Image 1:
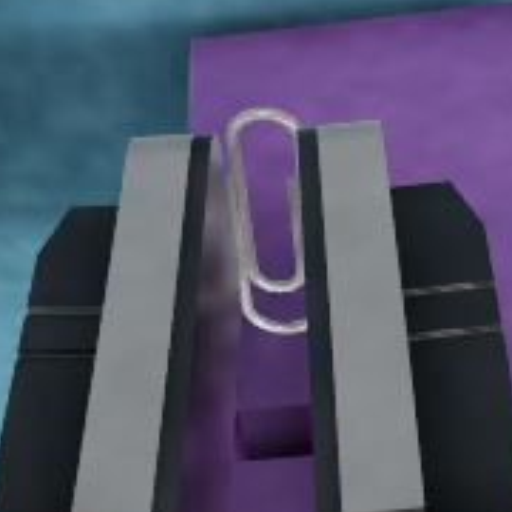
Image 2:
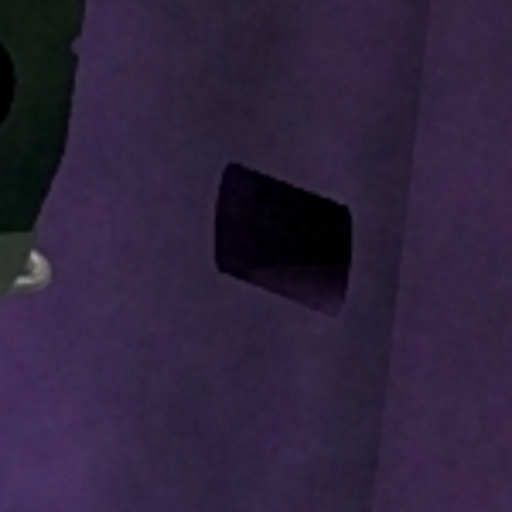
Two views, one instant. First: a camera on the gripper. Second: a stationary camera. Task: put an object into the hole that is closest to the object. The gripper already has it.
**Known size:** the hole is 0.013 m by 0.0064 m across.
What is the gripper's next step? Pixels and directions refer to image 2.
Turn the object 8.1° anticlockwise, as seen from its tail end. Then push it straight in.
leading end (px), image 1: (285, 331)
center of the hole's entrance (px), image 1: (293, 431)
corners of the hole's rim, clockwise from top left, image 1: (230, 411), (353, 400), (358, 451), (230, 462)
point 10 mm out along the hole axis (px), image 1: (285, 375)
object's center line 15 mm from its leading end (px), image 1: (271, 225)
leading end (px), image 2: (40, 260)
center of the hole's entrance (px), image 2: (282, 239)
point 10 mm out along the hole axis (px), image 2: (137, 246)
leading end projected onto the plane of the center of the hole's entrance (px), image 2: (274, 248)
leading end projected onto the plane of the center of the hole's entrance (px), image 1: (298, 425)
